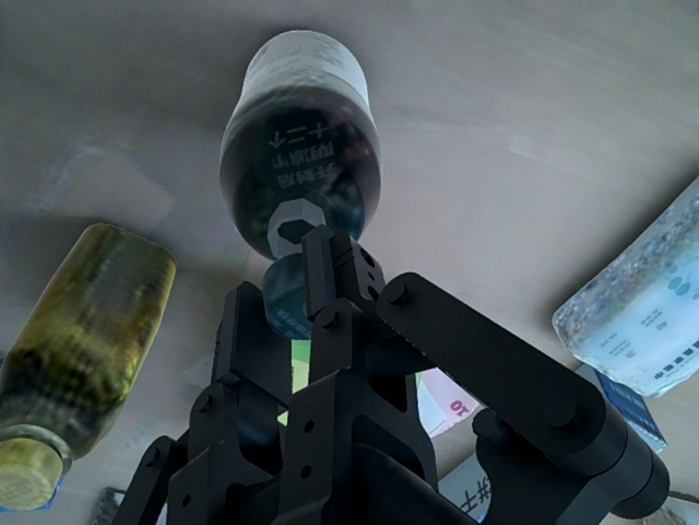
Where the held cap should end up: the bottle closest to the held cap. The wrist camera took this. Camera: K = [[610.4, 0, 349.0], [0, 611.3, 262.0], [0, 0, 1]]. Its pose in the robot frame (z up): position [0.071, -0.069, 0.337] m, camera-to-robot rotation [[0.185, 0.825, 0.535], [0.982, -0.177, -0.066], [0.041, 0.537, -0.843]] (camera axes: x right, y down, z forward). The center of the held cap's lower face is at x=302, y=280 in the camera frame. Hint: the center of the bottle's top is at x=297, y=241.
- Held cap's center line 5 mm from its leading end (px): x=303, y=291
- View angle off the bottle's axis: 31°
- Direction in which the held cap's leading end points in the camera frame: [-0.17, -0.65, 0.74]
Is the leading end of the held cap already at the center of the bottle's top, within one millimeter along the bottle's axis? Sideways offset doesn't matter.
No
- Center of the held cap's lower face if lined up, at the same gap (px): x=295, y=272
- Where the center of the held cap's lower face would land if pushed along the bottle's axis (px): x=303, y=249
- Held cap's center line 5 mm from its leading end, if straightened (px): x=301, y=289
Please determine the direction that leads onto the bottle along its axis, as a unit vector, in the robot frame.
[0.00, 0.00, -1.00]
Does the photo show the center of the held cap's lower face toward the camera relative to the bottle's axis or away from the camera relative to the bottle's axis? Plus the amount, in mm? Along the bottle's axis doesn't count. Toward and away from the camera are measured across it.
Away, 2.9 mm
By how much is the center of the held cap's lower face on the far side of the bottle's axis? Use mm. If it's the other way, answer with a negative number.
+2.9
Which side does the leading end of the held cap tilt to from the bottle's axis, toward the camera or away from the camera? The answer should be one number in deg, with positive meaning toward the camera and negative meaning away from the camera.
+8
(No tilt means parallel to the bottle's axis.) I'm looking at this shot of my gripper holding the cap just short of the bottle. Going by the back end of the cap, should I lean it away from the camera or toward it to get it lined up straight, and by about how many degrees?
Toward the camera, 8°
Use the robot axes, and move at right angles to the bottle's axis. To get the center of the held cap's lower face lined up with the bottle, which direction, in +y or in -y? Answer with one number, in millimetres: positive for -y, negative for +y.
+1.2
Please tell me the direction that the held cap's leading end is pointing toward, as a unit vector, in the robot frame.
[-0.17, -0.10, -0.98]
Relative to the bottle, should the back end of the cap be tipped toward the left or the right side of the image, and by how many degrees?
Toward the left side, 8 degrees
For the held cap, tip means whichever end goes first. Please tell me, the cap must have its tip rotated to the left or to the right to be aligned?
To the right.
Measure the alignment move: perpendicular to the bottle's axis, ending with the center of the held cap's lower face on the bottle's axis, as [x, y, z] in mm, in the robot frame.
[-3.4, -1.2, 0.0]
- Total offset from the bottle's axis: 3.6 mm
